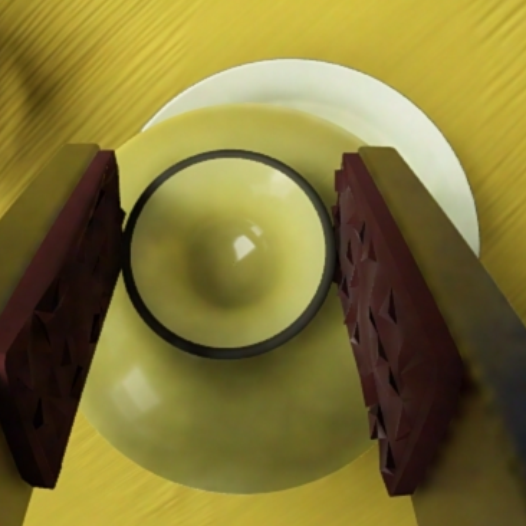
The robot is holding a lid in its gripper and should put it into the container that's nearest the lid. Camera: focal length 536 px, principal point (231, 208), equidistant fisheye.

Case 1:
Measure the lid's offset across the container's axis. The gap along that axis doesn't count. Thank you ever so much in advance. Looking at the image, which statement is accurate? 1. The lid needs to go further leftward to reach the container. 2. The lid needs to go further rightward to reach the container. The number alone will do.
2
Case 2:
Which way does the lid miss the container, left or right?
left
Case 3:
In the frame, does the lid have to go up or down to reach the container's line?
It has to go up in the frame.
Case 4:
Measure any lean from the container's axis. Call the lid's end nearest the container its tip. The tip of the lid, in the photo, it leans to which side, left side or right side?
left
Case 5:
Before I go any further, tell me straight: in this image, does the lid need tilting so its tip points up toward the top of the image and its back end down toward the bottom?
Yes
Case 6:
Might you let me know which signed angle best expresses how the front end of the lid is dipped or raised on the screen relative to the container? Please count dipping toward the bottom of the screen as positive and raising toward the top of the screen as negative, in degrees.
+21°
